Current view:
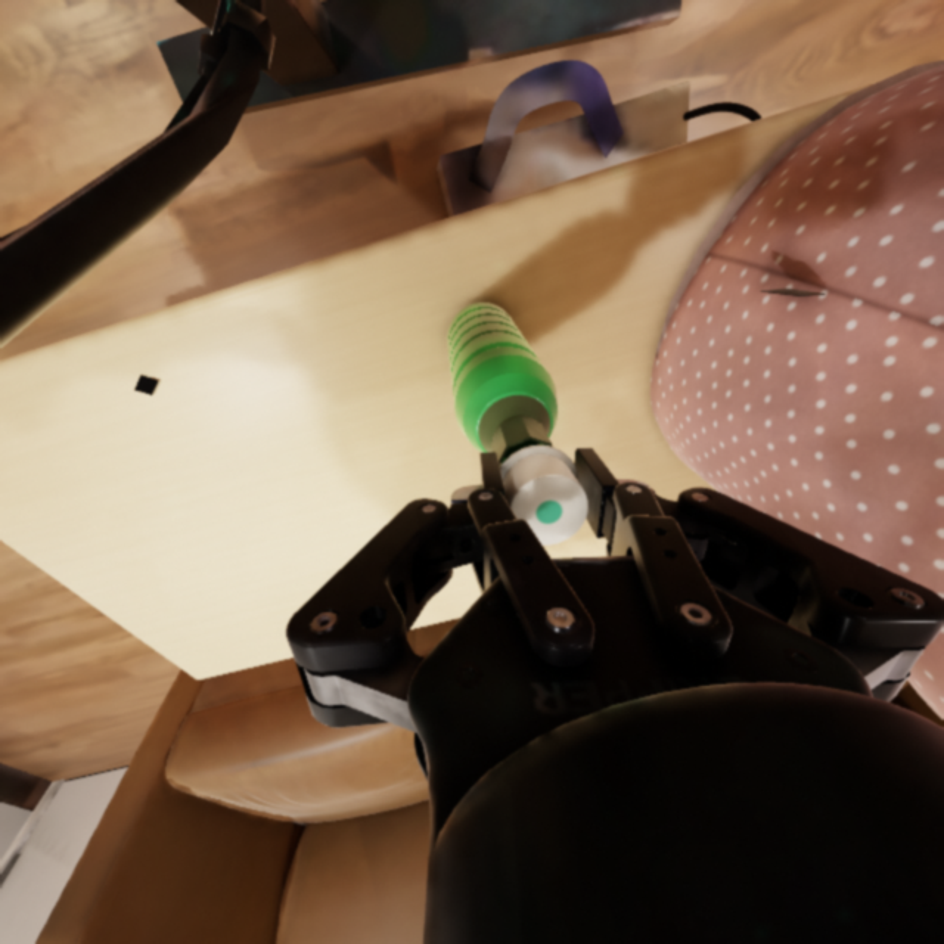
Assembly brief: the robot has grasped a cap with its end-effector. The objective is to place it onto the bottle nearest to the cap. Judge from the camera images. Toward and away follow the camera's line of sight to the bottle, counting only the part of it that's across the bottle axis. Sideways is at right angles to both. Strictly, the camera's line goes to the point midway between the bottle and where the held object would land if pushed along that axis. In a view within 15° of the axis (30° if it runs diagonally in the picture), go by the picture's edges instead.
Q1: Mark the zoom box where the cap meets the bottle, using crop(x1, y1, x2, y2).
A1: crop(450, 400, 630, 580)
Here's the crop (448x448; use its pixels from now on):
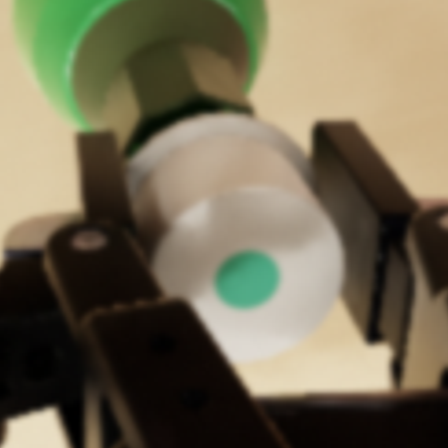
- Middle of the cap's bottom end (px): (214, 211)
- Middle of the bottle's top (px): (192, 160)
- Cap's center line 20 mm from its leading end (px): (242, 268)
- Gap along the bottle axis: 19 mm
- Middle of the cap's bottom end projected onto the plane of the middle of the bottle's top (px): (190, 150)
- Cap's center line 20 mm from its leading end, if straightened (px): (243, 288)
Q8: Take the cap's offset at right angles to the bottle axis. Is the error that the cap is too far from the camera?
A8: No
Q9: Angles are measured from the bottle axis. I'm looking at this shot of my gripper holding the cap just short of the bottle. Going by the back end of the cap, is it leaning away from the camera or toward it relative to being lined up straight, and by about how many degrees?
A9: Toward the camera, 11°
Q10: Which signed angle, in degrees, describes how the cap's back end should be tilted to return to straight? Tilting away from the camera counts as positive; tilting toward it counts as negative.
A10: +11°
